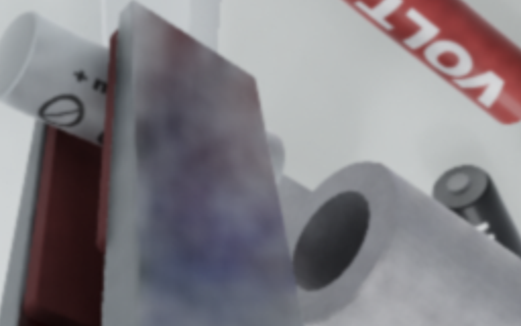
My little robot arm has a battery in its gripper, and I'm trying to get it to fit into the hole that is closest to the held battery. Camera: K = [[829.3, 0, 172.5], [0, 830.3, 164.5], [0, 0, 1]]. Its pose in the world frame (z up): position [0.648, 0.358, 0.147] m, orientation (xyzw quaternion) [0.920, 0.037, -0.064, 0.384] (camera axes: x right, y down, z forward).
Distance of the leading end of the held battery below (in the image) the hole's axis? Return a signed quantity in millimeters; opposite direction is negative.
-4.0
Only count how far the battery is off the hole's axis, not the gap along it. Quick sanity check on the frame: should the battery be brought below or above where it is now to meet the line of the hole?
Below
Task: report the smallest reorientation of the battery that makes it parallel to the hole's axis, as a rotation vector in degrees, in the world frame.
[-8, -12, 4]
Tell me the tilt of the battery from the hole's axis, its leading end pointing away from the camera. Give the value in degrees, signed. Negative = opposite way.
13
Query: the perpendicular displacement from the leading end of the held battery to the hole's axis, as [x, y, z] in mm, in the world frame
[-0.8, -1.2, 4.5]
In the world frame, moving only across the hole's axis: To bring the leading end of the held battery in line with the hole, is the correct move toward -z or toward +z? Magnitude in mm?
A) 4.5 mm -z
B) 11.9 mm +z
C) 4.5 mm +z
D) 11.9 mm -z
C
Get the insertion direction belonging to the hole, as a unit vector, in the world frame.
[0.83, -0.56, 0.00]
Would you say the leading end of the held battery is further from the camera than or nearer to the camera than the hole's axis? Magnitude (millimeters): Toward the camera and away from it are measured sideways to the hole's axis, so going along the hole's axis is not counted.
2.5 mm further
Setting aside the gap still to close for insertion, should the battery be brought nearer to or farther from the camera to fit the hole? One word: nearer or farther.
nearer
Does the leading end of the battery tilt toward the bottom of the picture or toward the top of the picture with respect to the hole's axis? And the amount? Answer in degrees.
6 degrees up
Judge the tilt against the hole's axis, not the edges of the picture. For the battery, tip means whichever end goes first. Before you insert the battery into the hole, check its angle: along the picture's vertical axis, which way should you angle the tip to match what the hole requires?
Down
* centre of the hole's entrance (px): (329, 240)
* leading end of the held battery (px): (264, 172)
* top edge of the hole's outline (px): (359, 192)
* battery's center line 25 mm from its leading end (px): (150, 119)
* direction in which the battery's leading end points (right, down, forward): [0.78, 0.34, 0.53]
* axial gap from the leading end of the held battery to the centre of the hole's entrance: 16.4 mm
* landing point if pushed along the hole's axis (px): (335, 217)
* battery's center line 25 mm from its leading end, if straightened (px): (146, 97)
